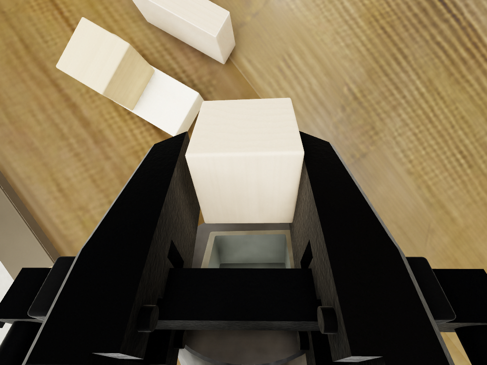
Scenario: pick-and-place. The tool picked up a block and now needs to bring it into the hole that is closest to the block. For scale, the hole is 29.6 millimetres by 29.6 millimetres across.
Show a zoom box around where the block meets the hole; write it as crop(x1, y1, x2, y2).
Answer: crop(110, 60, 390, 340)
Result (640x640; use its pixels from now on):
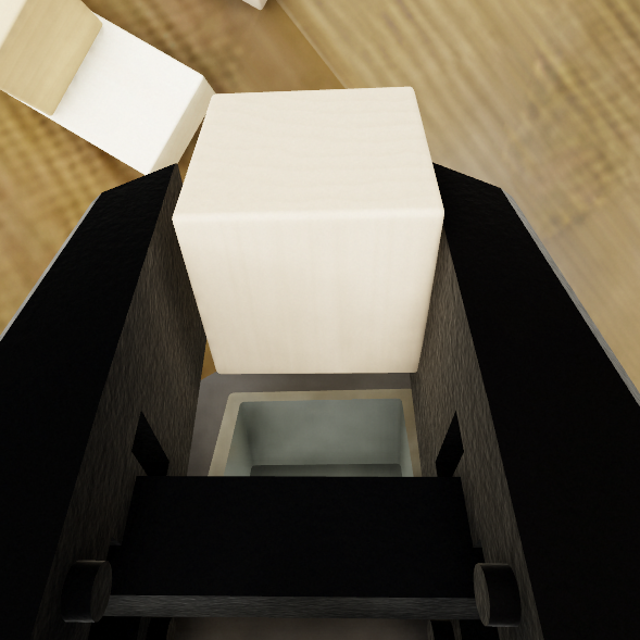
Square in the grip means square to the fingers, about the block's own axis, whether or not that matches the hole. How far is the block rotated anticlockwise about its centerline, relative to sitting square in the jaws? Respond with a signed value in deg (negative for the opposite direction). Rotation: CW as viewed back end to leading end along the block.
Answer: -1
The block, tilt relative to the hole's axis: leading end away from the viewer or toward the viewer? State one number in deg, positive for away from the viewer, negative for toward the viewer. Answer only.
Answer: 16
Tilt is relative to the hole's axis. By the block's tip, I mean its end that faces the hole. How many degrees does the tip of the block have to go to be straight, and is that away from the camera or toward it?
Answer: 16°, toward the camera
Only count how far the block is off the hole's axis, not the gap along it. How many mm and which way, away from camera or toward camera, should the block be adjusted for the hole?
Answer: 11.0 mm toward the camera.
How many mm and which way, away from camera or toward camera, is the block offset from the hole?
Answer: 11.0 mm away from the camera.
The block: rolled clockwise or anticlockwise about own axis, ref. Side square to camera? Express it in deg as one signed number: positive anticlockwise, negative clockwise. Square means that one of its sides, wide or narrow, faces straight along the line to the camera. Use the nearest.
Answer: -3
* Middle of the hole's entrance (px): (317, 463)
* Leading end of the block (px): (317, 300)
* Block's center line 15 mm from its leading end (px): (313, 226)
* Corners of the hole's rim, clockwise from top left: (240, 401), (401, 398), (424, 549), (206, 549)
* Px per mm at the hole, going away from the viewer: 4.9
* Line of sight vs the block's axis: 43 degrees
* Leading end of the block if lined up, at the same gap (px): (306, 343)
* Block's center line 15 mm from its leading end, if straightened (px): (311, 211)
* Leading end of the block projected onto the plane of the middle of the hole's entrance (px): (326, 414)
